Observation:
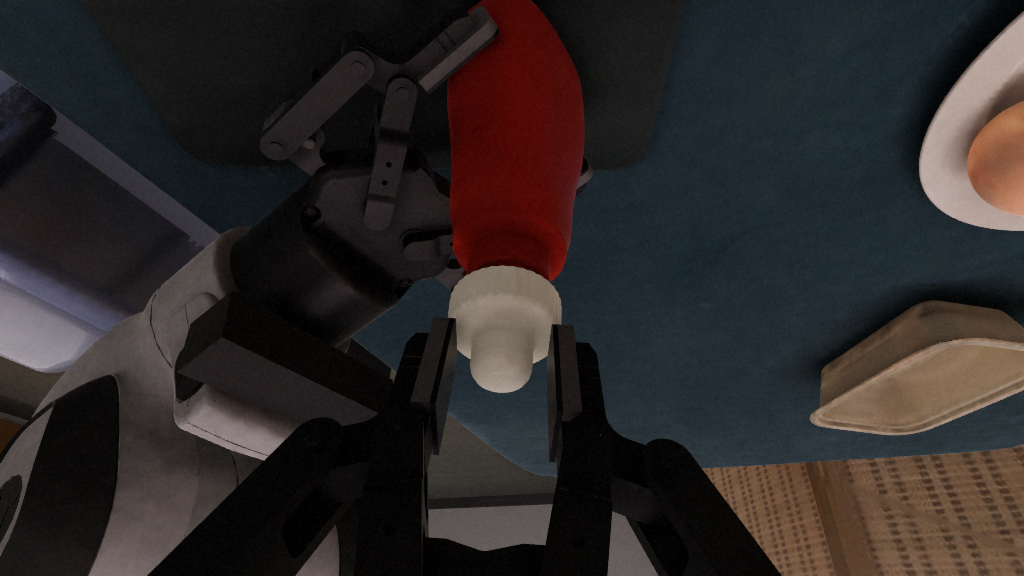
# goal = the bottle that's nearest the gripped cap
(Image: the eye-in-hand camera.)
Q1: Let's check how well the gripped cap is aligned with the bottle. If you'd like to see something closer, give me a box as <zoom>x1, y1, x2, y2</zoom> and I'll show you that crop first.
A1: <zoom>380, 210, 610, 440</zoom>
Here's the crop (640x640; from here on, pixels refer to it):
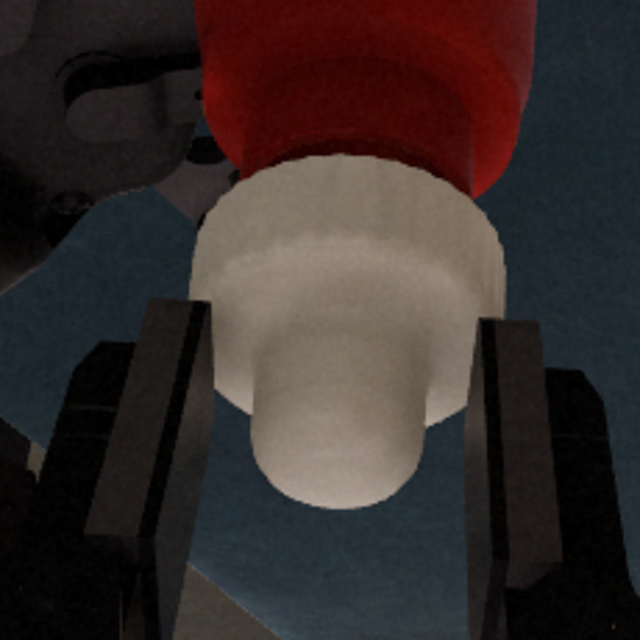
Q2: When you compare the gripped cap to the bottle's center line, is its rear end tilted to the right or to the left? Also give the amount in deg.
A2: 0.0°
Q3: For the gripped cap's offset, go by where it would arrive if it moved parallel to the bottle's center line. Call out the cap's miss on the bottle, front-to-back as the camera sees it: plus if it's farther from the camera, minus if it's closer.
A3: +2 mm
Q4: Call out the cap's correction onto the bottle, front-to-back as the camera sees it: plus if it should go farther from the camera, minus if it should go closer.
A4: -2 mm
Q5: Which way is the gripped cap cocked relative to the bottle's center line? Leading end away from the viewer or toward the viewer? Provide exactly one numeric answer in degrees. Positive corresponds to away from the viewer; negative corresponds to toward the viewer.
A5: 9.4
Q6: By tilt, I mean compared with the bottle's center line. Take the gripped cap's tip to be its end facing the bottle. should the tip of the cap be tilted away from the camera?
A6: no
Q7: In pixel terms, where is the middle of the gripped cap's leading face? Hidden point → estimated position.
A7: (349, 266)
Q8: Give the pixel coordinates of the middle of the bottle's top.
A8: (354, 205)
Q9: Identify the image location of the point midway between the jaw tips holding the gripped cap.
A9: (338, 403)
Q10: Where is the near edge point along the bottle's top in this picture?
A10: (359, 130)
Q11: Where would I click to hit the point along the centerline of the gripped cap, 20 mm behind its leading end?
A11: (340, 393)
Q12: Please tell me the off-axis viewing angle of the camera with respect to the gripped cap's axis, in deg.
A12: 47.3
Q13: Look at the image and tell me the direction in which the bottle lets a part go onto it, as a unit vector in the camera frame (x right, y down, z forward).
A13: [0.05, -0.81, 0.58]
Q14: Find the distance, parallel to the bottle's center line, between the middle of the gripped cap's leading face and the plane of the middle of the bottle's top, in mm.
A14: 8 mm
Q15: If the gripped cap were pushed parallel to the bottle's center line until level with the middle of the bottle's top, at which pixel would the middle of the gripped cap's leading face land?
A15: (353, 214)
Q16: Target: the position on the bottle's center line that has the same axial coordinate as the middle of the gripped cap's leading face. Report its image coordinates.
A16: (350, 257)
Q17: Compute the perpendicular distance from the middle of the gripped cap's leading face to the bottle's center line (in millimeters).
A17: 2
